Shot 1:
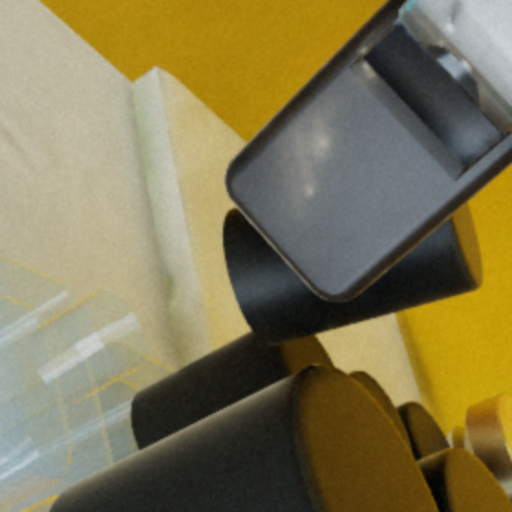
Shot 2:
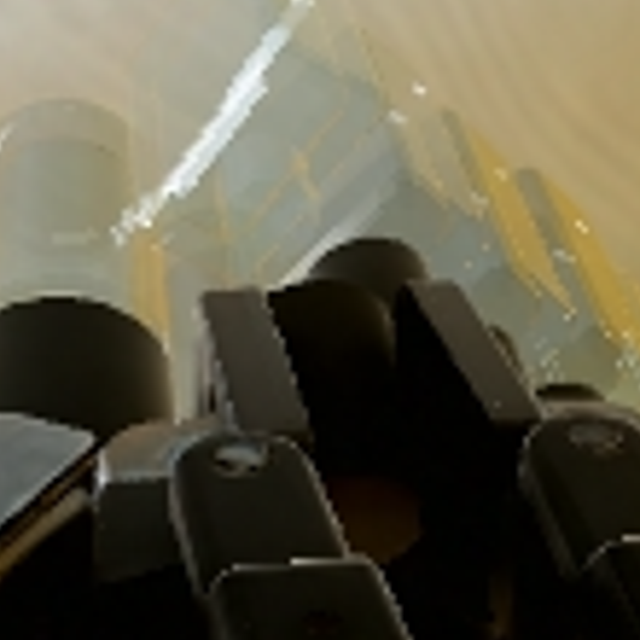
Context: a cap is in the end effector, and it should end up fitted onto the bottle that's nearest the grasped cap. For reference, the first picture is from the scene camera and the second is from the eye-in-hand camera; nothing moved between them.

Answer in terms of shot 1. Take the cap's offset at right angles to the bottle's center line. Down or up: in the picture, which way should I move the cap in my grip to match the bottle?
up

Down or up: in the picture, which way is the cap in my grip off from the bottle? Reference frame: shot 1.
down

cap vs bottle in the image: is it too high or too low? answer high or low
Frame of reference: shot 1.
low

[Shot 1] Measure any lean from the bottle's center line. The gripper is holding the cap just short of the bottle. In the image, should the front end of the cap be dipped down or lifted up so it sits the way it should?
down

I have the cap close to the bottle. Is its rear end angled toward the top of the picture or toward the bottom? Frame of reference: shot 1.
Bottom

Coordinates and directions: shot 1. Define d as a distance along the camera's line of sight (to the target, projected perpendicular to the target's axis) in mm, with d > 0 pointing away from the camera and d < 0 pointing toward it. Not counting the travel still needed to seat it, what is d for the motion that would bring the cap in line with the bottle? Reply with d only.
-2.9

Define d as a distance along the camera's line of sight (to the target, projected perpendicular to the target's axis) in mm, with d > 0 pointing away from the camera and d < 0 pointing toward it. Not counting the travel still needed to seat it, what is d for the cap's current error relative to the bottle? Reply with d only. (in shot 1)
2.9

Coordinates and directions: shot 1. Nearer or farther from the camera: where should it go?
nearer

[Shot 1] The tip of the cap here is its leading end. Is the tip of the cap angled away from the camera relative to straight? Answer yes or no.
no

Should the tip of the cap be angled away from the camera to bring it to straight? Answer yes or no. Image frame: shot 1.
yes
